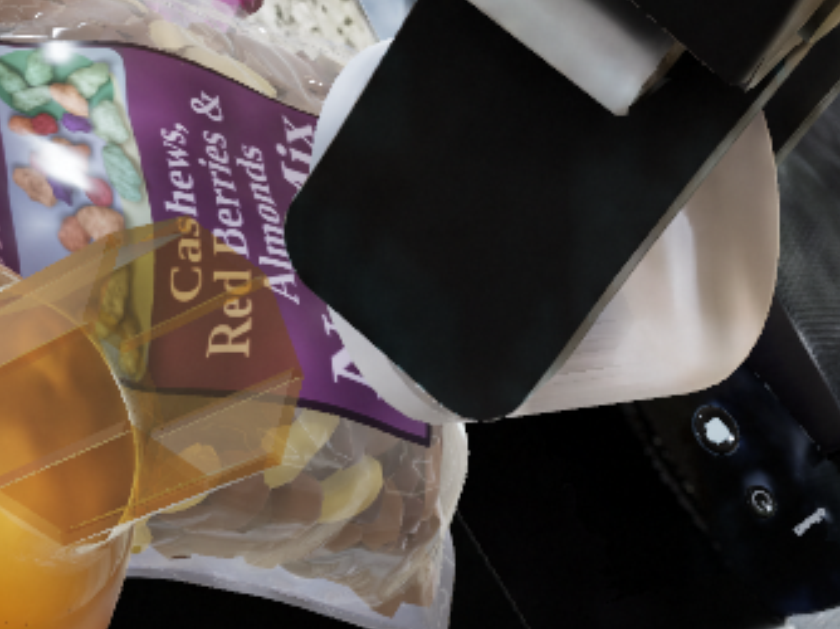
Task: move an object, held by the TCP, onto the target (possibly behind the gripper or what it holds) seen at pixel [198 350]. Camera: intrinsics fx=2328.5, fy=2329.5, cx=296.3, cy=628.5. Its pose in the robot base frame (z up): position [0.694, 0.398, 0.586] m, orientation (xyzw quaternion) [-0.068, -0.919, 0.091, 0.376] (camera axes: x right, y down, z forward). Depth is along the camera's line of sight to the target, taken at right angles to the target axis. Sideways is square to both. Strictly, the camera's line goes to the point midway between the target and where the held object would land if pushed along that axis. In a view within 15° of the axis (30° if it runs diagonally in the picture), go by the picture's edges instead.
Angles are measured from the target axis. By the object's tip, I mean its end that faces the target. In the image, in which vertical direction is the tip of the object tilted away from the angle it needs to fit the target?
Up

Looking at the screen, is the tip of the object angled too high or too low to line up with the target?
Too high

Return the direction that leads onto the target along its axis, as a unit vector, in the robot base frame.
[0.00, 0.00, -1.00]
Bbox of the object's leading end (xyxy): [309, 40, 527, 424]

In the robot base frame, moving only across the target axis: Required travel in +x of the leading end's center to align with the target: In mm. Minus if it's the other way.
-0.7
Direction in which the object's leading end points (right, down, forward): [-0.78, 0.06, 0.62]
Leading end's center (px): [425, 233]

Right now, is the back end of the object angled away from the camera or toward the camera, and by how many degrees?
Away from the camera, 3.5 degrees

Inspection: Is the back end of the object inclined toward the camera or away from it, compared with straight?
The back end is inclined 3.5° away from the camera.

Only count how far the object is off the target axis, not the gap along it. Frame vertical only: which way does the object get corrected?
Toward the bottom
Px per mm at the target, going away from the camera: 7.9

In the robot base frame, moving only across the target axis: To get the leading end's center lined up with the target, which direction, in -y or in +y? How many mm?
0.6 mm +y
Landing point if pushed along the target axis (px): [191, 343]

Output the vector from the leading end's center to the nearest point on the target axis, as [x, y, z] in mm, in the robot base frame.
[-0.7, 0.6, 0.0]
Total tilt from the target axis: 12.1°
